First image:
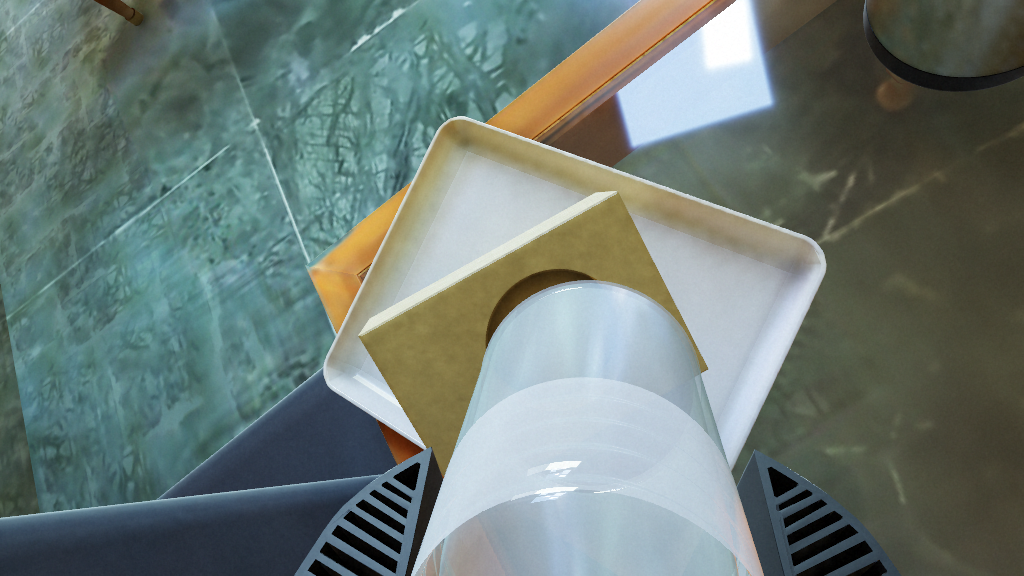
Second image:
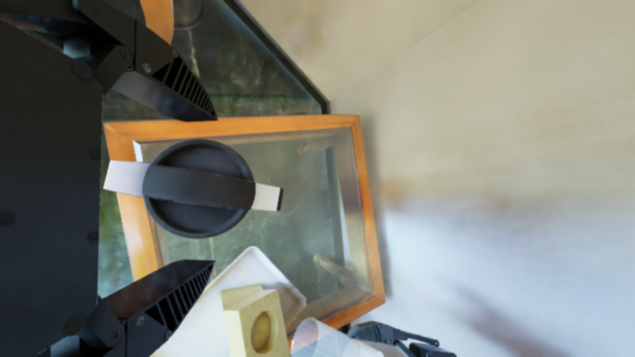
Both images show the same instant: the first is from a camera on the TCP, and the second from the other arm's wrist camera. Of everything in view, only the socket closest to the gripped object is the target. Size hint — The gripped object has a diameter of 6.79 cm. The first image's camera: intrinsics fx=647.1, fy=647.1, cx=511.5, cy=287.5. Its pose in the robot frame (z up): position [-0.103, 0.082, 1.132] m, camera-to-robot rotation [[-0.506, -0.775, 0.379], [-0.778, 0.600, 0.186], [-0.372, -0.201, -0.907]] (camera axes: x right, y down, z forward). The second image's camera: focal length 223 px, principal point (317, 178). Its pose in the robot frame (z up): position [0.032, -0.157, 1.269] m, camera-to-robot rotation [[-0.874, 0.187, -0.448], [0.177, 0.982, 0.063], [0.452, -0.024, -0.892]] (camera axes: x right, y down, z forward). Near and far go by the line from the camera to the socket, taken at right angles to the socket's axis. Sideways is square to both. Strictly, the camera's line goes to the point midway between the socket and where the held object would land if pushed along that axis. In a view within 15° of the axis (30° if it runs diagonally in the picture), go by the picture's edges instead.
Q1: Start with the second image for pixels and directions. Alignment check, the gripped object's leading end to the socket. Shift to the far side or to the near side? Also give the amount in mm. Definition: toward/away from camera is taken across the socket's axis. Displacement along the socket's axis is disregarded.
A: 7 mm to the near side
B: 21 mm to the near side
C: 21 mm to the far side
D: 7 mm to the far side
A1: D
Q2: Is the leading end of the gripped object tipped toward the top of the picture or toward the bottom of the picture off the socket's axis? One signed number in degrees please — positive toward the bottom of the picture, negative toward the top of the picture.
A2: -12.9
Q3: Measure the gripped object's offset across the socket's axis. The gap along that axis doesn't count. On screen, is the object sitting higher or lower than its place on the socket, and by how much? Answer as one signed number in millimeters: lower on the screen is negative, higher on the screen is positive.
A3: -9 mm
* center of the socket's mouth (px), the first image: (558, 341)
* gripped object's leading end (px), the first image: (588, 388)
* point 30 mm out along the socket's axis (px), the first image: (570, 355)
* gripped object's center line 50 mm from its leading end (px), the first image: (587, 450)
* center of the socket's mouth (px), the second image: (265, 331)
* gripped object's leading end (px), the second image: (305, 341)
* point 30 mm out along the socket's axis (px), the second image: (276, 332)
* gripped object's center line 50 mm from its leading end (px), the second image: (331, 353)
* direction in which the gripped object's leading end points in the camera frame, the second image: [-0.78, 0.10, 0.62]
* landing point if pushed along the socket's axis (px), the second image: (261, 336)
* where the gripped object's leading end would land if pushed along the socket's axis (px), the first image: (540, 325)
